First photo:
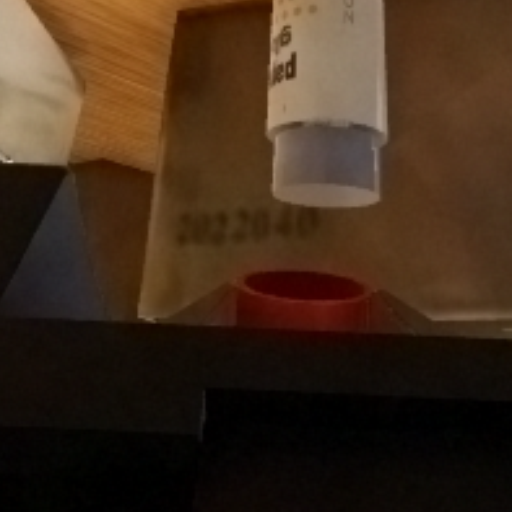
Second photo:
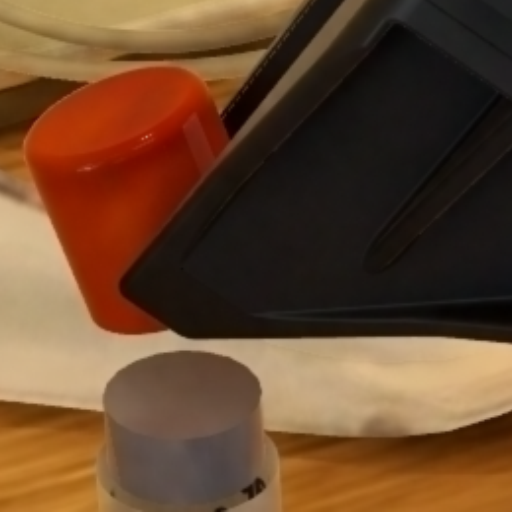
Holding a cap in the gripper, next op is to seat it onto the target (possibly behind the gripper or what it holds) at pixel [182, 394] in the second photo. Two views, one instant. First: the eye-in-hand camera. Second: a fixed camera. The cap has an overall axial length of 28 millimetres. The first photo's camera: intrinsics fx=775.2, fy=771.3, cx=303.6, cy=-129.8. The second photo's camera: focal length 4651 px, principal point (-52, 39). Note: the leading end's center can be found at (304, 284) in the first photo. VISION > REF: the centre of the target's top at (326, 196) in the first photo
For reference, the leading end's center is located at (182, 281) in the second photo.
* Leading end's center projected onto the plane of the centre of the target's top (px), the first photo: (308, 195)

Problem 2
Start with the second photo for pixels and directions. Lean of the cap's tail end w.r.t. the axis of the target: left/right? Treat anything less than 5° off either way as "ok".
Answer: Left

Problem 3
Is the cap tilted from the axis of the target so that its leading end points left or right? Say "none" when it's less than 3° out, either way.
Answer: Right
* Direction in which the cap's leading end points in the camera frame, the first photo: [0.06, -0.96, 0.28]
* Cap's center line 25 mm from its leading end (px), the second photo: (119, 125)

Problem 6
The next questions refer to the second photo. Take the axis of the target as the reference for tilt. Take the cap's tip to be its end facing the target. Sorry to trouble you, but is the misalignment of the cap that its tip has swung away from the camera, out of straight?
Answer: No

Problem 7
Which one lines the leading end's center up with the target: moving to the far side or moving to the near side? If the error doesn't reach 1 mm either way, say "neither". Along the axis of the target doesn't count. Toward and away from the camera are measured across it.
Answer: Near side

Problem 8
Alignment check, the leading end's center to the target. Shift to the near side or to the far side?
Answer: Near side
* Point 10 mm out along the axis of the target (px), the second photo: (178, 333)
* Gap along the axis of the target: 16.0 mm
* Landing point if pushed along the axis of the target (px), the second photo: (188, 379)
